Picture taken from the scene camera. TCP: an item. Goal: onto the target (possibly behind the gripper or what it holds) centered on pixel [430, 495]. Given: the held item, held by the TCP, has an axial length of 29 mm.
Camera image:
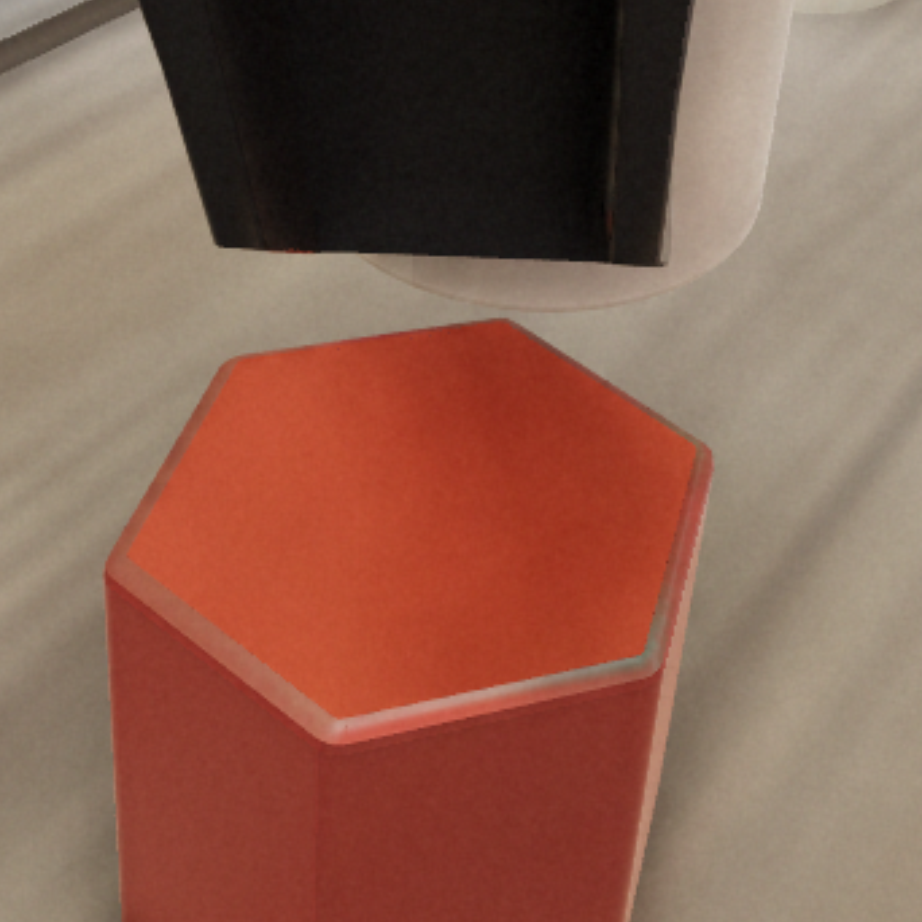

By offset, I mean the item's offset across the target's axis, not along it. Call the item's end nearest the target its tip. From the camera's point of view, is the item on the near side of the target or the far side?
The far side.
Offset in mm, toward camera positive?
-2 mm
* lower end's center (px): (539, 177)
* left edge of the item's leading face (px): (306, 161)
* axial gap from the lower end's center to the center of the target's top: 27 mm
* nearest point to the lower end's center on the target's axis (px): (454, 189)
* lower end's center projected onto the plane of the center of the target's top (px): (507, 478)
